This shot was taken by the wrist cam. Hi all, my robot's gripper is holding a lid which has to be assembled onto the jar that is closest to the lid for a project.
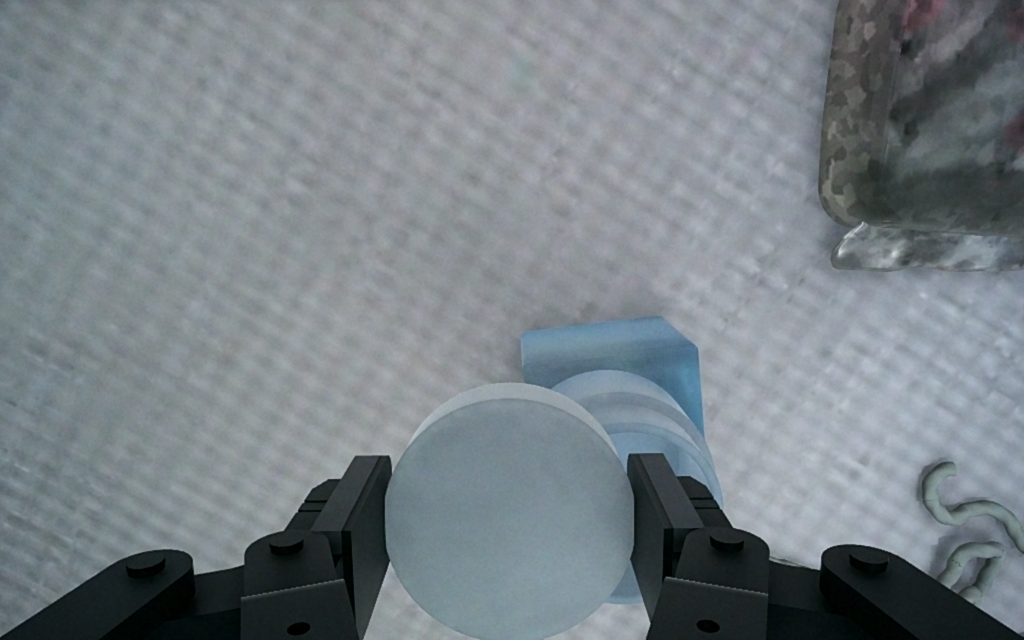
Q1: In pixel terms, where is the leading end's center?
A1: [510, 493]
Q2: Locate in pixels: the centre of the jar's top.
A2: [627, 516]
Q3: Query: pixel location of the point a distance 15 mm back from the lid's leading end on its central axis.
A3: [509, 518]
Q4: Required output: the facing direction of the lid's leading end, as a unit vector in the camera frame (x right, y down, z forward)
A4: [0.02, -0.11, 0.99]
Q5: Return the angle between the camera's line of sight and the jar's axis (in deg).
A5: 27 degrees
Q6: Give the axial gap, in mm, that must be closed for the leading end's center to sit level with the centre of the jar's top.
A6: 5.5 mm
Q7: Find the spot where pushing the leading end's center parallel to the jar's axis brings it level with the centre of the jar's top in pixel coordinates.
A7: [510, 483]
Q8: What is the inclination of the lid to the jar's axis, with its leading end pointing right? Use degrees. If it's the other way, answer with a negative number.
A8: 1
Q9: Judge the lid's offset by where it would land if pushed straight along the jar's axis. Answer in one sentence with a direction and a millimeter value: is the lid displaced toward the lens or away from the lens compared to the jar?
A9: It is displaced 13.5 mm toward the lens.
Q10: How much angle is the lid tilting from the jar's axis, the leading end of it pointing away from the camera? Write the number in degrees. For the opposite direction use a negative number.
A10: 4
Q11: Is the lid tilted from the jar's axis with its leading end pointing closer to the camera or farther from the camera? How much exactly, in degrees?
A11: Farther, 4 degrees
